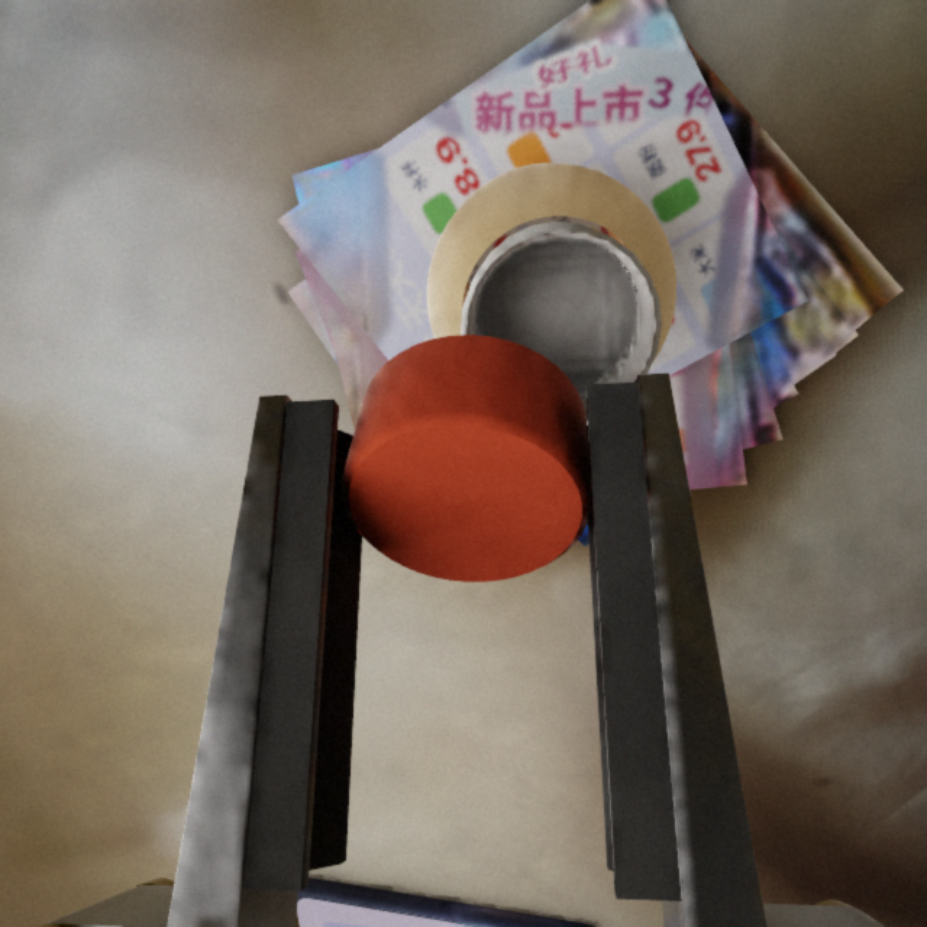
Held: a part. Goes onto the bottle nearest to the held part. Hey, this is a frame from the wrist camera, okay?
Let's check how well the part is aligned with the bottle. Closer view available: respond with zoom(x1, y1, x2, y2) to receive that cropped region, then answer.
zoom(190, 30, 760, 600)
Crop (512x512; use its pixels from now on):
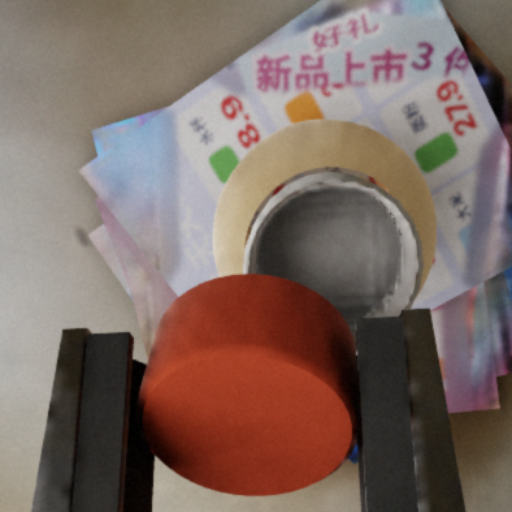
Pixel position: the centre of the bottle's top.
[332, 269]
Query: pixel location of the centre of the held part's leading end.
[254, 358]
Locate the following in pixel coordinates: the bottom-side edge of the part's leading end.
[256, 425]
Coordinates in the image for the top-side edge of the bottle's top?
[336, 174]
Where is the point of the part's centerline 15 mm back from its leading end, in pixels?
[248, 413]
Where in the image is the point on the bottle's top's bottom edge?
[328, 356]
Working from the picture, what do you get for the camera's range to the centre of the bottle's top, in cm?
13.3 cm
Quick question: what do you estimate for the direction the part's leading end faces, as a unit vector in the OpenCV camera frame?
[0.08, -0.70, 0.71]
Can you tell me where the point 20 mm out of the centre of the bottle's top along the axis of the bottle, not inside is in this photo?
[339, 290]
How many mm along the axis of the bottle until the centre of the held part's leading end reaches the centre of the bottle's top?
Unclear when looking along the axis: probably 0 to 15 mm. A side view would help.
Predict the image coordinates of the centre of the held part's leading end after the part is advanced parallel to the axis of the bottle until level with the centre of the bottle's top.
[256, 346]
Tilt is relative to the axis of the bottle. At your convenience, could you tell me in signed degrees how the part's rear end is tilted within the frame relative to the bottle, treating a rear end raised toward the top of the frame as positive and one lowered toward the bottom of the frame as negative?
-24°
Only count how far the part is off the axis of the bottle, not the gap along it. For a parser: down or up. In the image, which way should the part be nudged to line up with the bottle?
up
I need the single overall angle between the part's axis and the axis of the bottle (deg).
24
